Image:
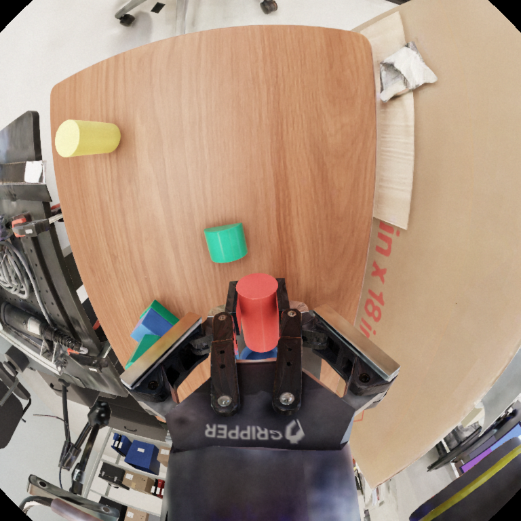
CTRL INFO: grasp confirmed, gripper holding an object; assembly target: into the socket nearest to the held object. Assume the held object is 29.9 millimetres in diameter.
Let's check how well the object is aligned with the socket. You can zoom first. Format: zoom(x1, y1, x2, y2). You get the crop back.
zoom(170, 250, 330, 410)
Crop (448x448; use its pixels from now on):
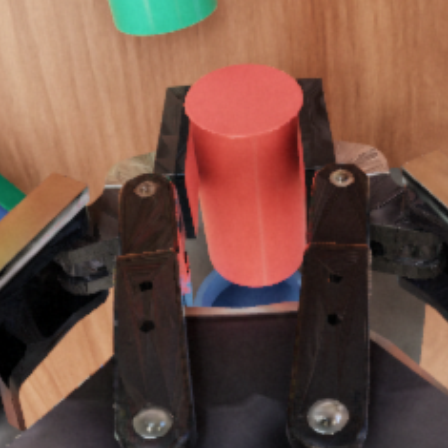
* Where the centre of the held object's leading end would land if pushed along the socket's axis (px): [258, 253]
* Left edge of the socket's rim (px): [202, 317]
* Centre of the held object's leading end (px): [257, 249]

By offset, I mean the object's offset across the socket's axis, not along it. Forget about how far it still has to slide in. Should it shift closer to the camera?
Yes
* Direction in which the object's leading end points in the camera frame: [0.06, 0.84, 0.54]
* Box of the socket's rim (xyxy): [201, 260, 304, 350]

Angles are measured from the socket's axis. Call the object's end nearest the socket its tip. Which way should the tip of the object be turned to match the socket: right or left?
Right
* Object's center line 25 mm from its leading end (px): [252, 195]
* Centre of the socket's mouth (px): [252, 304]

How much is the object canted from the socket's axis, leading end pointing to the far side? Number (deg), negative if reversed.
-5.8

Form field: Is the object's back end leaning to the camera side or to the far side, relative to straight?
The back end leans 5.8° to the far side.

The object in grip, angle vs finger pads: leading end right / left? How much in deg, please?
0.2° left
